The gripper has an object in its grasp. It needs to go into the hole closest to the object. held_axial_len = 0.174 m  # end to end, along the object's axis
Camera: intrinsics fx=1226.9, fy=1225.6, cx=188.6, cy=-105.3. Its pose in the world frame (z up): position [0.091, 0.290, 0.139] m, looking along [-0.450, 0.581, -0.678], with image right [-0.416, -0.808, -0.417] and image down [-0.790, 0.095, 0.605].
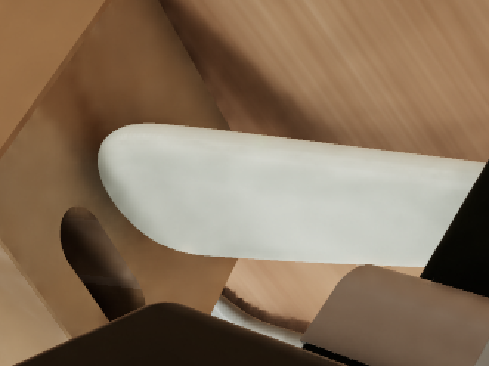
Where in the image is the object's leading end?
(111, 185)

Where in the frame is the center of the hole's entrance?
(104, 272)

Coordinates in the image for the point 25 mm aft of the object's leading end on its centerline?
(252, 197)

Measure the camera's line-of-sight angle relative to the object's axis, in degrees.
49

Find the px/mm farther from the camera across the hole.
4.4

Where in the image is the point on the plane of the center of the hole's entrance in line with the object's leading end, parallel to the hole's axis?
(110, 185)

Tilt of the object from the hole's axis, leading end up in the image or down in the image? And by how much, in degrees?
1° up

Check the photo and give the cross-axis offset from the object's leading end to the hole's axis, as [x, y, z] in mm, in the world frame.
[-7.8, 0.0, 9.4]

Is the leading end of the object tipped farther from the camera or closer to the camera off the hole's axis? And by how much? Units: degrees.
1° farther

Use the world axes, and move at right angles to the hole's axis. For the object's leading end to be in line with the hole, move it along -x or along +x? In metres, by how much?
0.0078 m -x

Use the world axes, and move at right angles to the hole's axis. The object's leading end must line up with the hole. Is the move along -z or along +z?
+z

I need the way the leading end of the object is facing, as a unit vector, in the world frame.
[0.00, 1.00, -0.03]
